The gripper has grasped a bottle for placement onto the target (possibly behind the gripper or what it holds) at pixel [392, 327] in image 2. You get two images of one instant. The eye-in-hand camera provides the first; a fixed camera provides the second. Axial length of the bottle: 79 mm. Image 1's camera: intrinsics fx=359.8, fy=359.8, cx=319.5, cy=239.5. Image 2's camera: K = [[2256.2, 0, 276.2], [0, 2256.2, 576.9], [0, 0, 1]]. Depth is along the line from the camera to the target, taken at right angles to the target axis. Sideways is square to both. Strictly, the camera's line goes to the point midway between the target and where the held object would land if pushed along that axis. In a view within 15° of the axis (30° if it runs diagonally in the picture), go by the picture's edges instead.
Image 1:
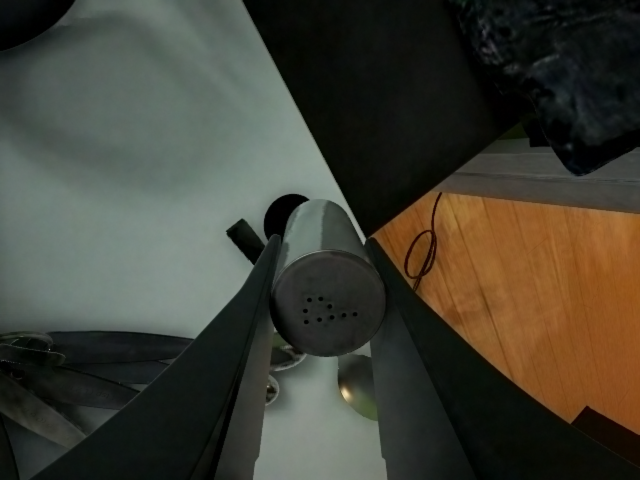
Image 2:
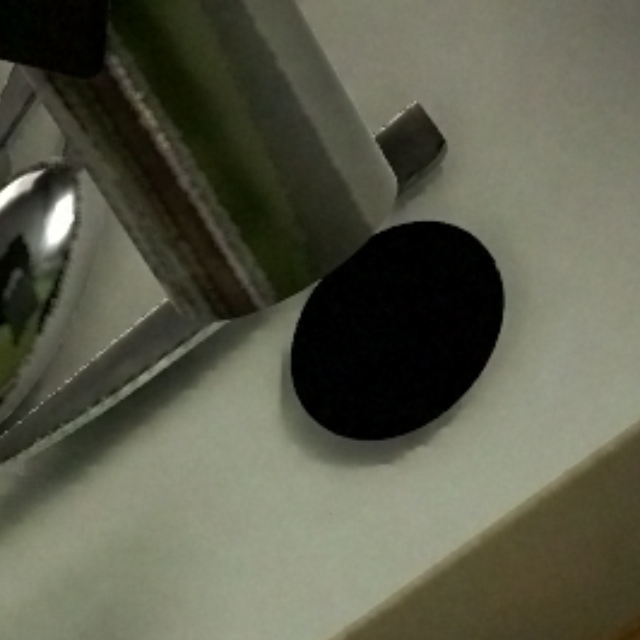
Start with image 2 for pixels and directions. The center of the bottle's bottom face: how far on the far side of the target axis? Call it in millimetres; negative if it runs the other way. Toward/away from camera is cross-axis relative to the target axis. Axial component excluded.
-1.6
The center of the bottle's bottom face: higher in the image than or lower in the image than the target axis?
lower
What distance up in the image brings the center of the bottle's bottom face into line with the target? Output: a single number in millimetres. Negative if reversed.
1.2
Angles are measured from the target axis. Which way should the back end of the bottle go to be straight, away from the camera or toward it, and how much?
Toward the camera, 20 degrees.
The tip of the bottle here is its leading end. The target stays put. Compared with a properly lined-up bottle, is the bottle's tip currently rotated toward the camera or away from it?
The tip is rotated 20° toward the camera.
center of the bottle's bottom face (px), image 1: [319, 232]
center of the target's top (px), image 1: [292, 224]
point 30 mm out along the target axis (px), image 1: [317, 233]
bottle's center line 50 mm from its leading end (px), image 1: [323, 268]
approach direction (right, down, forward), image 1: [-0.45, -0.19, 0.87]
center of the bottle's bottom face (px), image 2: [283, 240]
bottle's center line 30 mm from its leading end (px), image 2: [162, 39]
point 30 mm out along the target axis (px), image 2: [273, 217]
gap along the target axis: 27.6 mm
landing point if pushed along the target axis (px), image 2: [393, 340]
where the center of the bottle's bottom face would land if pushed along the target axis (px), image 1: [296, 223]
